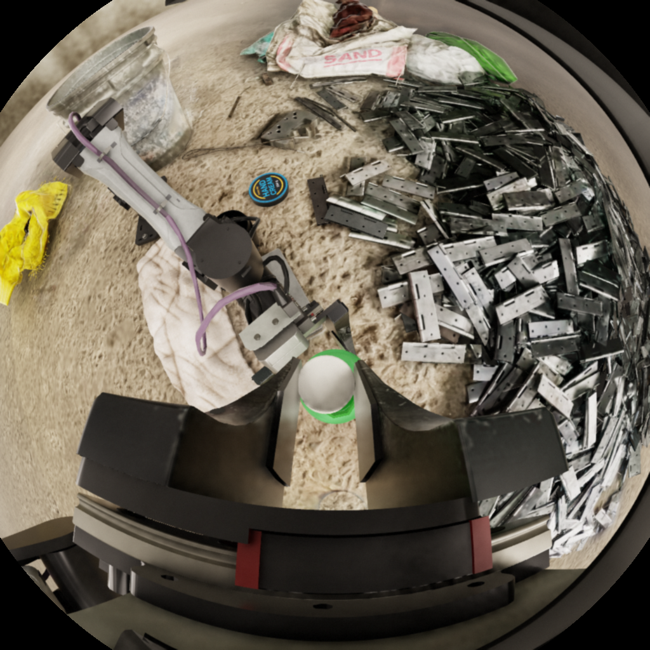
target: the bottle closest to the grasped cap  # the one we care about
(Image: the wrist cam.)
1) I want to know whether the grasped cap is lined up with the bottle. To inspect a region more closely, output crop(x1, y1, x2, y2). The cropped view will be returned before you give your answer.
crop(260, 340, 370, 450)
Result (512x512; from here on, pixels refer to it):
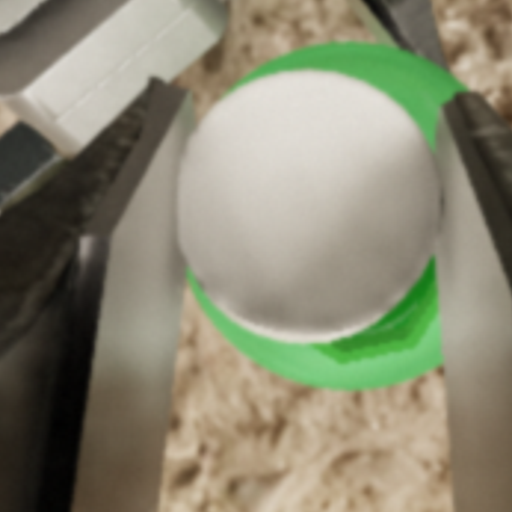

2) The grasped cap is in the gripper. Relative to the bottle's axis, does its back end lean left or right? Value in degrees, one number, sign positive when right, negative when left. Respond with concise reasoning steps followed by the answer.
Leading end at (304, 221)
10 mm back along its center line: (306, 206)
If it were straight, that would be at (302, 226)
The difference has a component of 4.6 px right
At about 8.88 px/mm, that's 4.6 / 8.88 = 0.5 mm
Its back end leans asin(0.5 / 10) = 3° that way, so its leading end points left
=> 3

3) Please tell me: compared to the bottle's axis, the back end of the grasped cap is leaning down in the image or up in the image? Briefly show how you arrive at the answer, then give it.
Leading end at (304, 221)
10 mm back along its center line: (306, 206)
If it were straight, that would be at (302, 226)
The difference has a component of 20.2 px up in the image
At about 8.79 px/mm, that's 20.2 / 8.79 = 2.3 mm
Its back end leans asin(2.3 / 10) = 13° that way, so its leading end points down in the image
=> up

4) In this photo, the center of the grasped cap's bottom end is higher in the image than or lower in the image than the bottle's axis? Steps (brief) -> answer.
Leading end at (304, 221), bottle at (358, 268)
Gap along the axis ≈ 5.1 mm
Pushed straight on, it lands at (306, 218)
Its miss has a component of 49.8 px up in the image
Scale that way ≈ 7.93 px/mm
Offset = 49.8 / 7.93 = 6.3 mm
=> higher

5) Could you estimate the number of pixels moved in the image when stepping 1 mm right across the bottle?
8.0

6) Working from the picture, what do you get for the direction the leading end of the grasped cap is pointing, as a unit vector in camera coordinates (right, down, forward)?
[-0.02, 0.39, 0.92]

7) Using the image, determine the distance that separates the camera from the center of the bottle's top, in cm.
15.7 cm

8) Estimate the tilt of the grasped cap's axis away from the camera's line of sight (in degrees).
10 deg
